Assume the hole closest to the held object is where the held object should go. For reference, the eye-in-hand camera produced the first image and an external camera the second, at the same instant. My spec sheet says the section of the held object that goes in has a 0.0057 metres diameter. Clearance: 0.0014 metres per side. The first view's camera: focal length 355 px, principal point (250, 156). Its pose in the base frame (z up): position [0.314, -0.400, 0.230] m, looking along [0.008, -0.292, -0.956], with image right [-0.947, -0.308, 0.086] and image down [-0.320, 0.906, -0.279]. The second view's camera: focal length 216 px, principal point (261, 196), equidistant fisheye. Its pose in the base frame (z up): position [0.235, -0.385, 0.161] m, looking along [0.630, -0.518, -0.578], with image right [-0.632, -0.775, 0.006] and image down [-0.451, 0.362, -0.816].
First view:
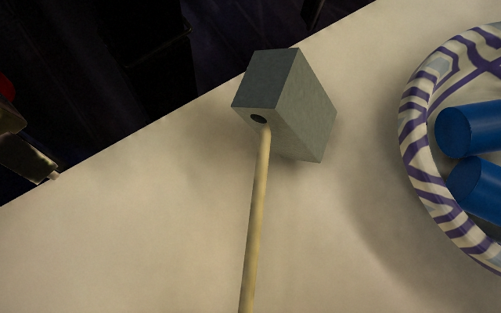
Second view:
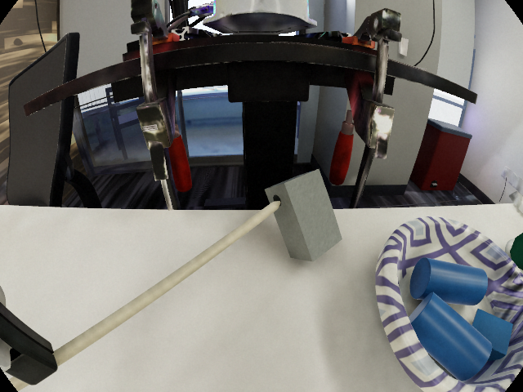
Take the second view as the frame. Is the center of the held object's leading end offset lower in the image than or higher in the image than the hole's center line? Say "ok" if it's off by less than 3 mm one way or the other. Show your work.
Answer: Leading end at (279, 202), hole at (277, 200)
Gap along the axis ≈ 1.9 mm
Pushed straight in, it lands at (281, 201)
Its miss has a component of 2.5 px toward the bottom of the picture
Scale that way ≈ 1.51 px/mm
Offset = 2.5 / 1.51 = 1.7 mm
Answer: ok
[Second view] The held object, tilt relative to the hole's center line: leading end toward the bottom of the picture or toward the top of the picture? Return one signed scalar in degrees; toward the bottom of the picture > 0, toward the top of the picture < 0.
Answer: -9
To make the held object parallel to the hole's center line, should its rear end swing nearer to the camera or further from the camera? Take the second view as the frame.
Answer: Further
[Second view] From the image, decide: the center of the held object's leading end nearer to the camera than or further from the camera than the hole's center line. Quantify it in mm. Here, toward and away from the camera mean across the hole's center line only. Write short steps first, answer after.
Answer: The second view: leading end at (279, 202), hole at (277, 200)
The first view: leading end at (266, 124), hole at (258, 118)
Let g be the gap along the axis, d the offset away from the second view's camera, and s the offset downward in the second view
s ≈ 1.6 mm
In the second view it looks -0.9 mm out along the axis: 0.84 g + 0.54 d = -0.9
In the first view it looks 4.3 mm across the axis (right is positive): -0.68 d + 0.74 s = 4.3
Solving: g = 1.9 mm, d = -4.6 mm
Answer: Nearer, 4.6 mm
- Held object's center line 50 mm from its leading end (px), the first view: (254, 232)
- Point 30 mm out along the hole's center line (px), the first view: (235, 176)
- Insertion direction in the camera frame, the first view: [0.35, -0.89, 0.29]
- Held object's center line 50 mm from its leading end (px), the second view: (221, 244)
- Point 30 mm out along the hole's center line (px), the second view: (238, 218)
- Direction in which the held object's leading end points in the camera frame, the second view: [0.64, -0.42, 0.65]
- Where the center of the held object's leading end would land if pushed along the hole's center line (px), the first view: (267, 120)
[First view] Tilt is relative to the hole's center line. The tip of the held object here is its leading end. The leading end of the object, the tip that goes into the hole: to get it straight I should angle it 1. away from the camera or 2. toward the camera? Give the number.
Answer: 2
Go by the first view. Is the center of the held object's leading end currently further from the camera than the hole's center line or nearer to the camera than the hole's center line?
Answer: Nearer
